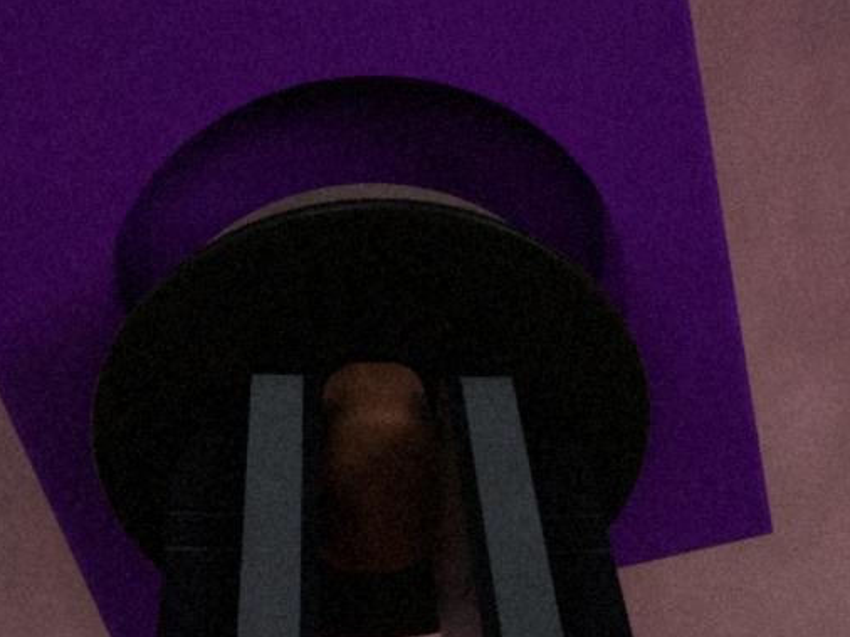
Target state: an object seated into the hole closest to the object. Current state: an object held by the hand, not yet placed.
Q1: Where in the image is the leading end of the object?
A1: (366, 369)
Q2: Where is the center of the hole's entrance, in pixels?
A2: (367, 320)
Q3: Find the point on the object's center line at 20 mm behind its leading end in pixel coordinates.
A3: (375, 485)
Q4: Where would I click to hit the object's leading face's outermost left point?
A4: (151, 388)
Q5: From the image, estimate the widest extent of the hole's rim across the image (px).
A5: 525 px
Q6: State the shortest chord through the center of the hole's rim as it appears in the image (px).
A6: 448 px
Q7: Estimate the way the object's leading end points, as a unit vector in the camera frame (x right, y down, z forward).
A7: [-0.03, -0.52, 0.85]
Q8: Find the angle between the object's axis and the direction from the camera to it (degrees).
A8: 37 degrees
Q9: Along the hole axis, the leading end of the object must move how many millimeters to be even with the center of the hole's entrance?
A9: 3.6 mm
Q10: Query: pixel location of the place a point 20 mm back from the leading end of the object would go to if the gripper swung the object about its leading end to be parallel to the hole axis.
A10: (376, 475)
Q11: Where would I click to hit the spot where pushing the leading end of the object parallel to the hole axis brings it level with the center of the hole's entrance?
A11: (364, 352)
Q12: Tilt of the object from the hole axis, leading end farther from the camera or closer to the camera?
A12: Closer
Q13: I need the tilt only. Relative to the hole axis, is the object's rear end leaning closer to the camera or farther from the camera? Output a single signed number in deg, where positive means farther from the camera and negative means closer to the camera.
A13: 4
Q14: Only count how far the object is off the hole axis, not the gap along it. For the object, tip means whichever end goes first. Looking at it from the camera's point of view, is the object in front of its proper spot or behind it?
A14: behind
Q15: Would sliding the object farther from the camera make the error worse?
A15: Yes
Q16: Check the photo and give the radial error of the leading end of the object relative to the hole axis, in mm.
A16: 4.4 mm
